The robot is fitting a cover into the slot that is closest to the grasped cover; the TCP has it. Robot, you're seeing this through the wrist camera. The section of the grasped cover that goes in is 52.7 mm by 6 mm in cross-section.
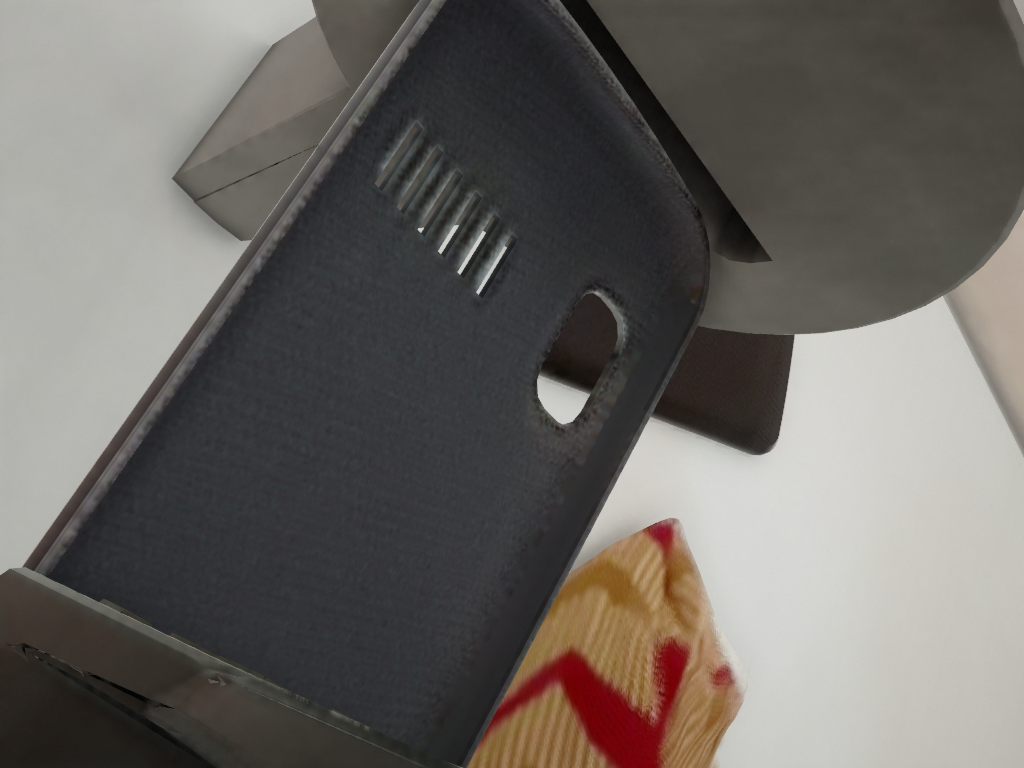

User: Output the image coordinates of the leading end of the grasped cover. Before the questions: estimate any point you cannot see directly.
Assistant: (617, 104)

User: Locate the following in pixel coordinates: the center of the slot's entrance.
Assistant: (632, 107)

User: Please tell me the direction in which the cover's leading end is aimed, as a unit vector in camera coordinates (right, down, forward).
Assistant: [0.48, -0.82, 0.32]

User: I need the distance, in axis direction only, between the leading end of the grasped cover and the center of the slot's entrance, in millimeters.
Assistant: 0.7 mm

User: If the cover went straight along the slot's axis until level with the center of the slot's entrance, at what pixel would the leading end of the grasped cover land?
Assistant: (619, 100)

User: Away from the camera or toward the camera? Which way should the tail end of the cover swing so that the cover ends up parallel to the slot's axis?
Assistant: toward

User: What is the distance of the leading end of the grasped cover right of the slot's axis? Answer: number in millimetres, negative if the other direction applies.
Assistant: -1.6

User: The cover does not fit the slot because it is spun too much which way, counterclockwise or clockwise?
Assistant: clockwise

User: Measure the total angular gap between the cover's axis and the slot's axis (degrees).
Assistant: 6 deg
